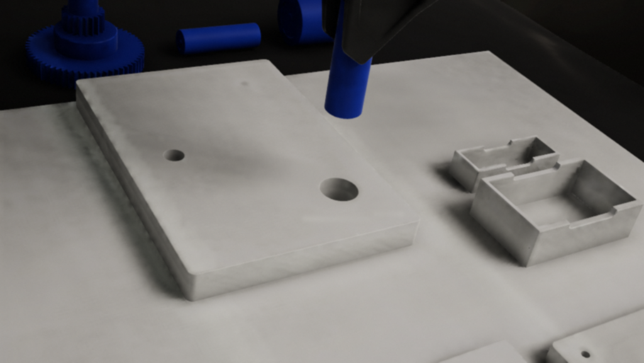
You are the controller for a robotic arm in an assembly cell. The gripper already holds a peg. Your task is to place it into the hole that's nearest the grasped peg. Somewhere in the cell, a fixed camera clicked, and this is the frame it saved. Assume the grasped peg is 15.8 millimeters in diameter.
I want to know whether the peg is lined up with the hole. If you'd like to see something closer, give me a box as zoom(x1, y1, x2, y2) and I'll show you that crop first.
zoom(210, 0, 460, 250)
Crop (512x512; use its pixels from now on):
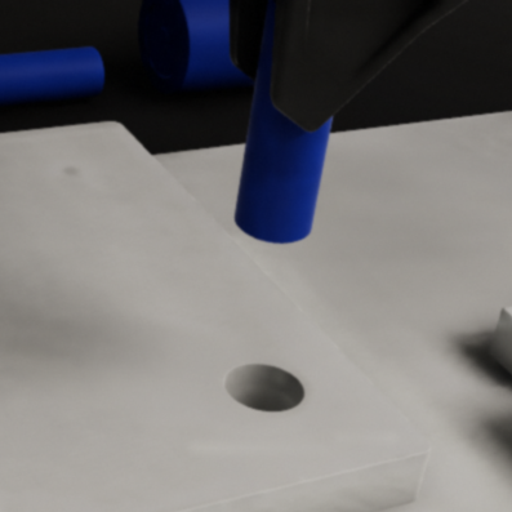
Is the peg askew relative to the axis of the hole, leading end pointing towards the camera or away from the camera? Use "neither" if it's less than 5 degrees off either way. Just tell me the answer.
neither
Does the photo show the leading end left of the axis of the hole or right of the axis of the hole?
Left
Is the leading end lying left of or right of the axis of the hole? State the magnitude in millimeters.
4.8 mm left
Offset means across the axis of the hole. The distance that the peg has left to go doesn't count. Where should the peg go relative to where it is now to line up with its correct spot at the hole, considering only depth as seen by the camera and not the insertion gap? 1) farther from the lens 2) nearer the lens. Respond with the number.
2
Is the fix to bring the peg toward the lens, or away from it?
Toward the lens, 3.1 mm.
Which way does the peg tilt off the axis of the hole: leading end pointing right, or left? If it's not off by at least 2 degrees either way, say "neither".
neither
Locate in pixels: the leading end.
(272, 224)
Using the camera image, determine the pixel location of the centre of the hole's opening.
(264, 386)
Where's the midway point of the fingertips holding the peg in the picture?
(270, 96)
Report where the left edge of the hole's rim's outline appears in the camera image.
(224, 378)
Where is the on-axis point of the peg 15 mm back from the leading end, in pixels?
(283, 158)
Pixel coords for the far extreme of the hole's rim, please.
(268, 364)
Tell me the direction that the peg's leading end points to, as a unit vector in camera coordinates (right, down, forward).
[-0.13, 0.81, 0.58]
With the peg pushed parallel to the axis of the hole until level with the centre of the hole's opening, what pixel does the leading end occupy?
(243, 374)
